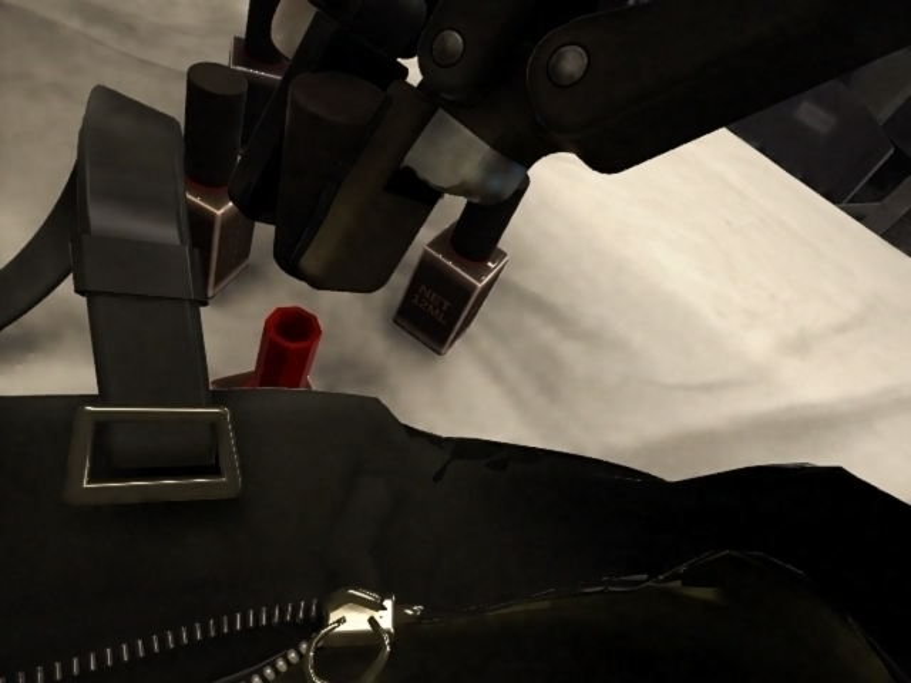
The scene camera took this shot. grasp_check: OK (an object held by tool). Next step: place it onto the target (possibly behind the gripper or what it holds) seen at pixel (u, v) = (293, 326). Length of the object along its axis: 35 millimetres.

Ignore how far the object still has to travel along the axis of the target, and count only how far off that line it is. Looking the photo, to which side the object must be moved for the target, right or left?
Left

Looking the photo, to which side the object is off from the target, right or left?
Right

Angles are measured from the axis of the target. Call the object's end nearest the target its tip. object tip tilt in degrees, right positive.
4

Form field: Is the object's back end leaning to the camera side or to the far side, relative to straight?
The back end leans 3° to the far side.

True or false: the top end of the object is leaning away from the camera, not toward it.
True

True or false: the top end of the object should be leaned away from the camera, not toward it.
False
